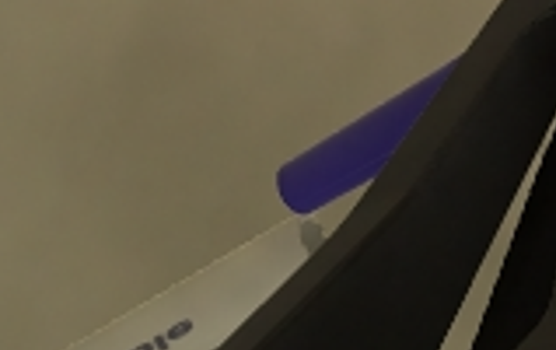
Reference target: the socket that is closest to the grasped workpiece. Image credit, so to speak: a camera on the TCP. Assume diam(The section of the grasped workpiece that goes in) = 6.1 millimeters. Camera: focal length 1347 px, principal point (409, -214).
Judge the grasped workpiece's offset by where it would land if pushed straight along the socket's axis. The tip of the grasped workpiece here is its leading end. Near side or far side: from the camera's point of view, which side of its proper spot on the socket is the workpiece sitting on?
Near side

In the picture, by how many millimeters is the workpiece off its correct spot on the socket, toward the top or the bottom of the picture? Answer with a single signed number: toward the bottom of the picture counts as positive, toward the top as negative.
-6.3 mm

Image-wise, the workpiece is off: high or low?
High

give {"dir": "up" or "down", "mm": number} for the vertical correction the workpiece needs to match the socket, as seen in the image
{"dir": "down", "mm": 6.3}

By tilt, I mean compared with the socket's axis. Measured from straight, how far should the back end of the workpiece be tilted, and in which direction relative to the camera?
26°, away from the camera

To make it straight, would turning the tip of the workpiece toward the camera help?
Yes

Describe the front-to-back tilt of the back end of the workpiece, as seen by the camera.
Leaning toward the camera
